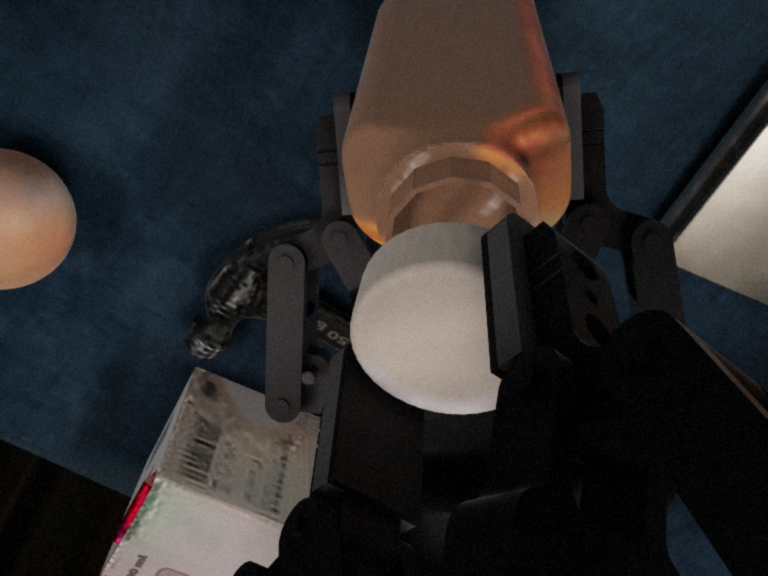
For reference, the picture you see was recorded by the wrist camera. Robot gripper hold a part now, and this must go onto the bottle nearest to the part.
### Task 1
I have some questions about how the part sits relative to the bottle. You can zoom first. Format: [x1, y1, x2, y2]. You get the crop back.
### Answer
[300, 100, 600, 400]
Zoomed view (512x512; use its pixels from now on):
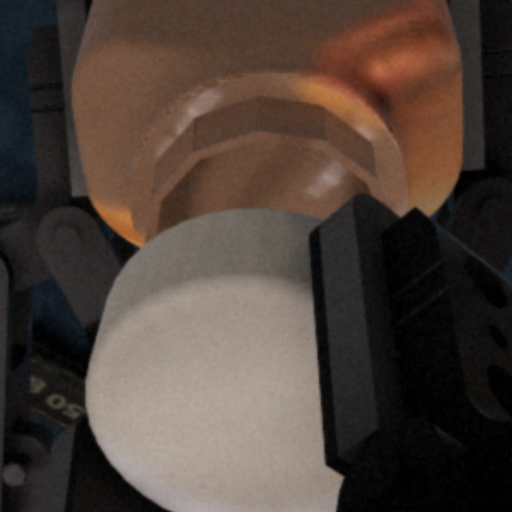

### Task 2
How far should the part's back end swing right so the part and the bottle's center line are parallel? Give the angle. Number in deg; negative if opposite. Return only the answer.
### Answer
4

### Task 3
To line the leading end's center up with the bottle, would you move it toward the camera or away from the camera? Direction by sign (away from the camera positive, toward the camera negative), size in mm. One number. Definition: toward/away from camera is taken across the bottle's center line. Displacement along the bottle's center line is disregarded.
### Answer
1

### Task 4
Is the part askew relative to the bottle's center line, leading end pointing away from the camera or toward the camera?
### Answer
toward

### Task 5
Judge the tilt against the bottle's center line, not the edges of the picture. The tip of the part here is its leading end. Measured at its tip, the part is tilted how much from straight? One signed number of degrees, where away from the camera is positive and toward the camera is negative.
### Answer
-2°
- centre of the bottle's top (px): (268, 242)
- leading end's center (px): (264, 341)
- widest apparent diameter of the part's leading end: 326 px
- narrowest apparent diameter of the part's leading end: 249 px
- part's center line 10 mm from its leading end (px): (257, 393)
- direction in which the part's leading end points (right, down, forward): [0.15, -0.61, 0.77]
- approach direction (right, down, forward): [0.08, -0.58, 0.81]
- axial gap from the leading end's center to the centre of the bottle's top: 24 mm
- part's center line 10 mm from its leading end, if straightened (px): (264, 390)
